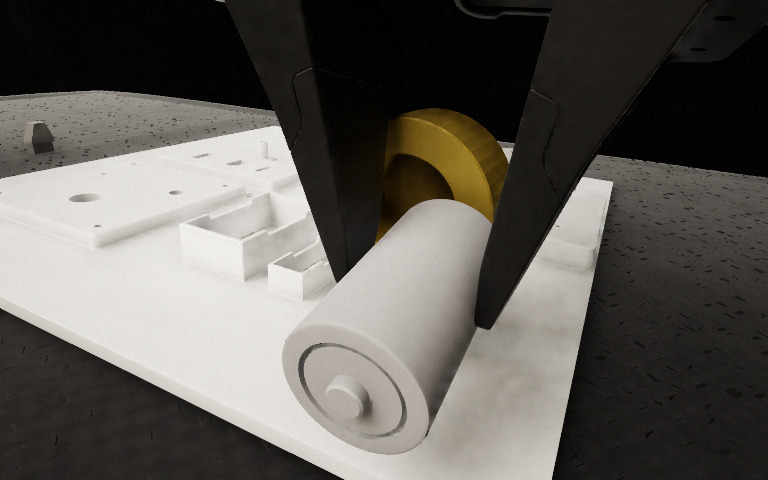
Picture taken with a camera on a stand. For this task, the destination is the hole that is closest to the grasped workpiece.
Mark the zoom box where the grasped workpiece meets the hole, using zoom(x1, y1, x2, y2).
zoom(170, 10, 620, 460)
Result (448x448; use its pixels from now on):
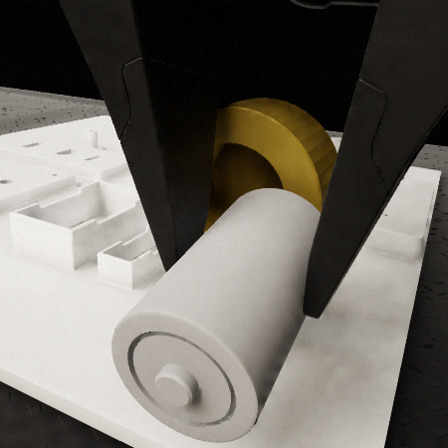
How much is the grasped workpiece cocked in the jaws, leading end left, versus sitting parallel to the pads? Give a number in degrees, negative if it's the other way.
+1
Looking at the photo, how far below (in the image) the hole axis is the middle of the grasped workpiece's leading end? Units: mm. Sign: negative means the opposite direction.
+8.7
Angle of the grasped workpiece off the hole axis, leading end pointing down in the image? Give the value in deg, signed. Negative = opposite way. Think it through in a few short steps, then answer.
Leading end at (277, 239)
50 mm back along its center line: (199, 353)
If it were straight, that would be at (195, 324)
The difference has a component of 29.4 px down in the image
At about 4.13 px/mm, that's 29.4 / 4.13 = 7.1 mm
Its back end leans asin(7.1 / 50) = 8° that way, so its leading end points up in the image
Answer: -8
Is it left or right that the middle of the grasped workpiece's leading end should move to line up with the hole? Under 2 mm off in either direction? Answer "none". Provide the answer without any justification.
Left
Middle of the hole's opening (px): (232, 198)
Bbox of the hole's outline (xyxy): [184, 143, 284, 250]
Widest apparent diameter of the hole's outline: 111 px
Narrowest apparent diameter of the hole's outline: 97 px
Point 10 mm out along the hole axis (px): (217, 208)
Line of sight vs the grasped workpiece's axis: 35 deg
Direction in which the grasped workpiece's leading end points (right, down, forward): [0.43, -0.46, 0.78]
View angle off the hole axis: 30 deg
